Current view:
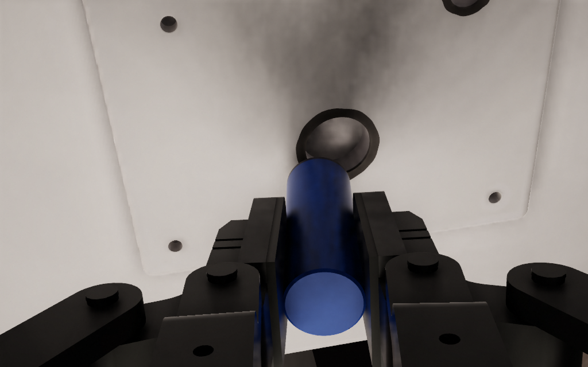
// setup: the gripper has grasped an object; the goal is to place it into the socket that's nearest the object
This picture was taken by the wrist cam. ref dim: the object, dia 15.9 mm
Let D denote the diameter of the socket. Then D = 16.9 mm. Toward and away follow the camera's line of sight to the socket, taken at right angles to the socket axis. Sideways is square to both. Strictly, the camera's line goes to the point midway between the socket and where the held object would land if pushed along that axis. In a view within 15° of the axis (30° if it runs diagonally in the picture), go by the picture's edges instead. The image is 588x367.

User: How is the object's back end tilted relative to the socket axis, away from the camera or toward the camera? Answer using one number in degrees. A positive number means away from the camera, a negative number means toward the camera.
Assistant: -8
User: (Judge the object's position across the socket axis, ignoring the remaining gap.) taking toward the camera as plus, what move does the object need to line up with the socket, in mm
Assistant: +3.4 mm
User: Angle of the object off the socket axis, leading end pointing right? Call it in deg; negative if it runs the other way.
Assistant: 8
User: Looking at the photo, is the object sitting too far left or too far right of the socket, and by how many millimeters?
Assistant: Too far left, 8.4 mm
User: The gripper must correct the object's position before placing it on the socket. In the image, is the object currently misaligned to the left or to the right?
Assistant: To the left
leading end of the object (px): (318, 184)
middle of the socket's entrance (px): (338, 146)
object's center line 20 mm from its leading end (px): (320, 225)
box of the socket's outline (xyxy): [305, 117, 370, 174]
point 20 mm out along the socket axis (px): (357, 188)
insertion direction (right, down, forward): [-0.17, -0.53, 0.83]
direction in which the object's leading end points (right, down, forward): [0.01, -0.46, 0.89]
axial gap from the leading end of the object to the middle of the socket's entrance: 7.4 mm
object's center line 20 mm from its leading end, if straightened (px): (336, 231)
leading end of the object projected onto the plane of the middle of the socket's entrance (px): (312, 169)
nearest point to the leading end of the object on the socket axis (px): (344, 161)
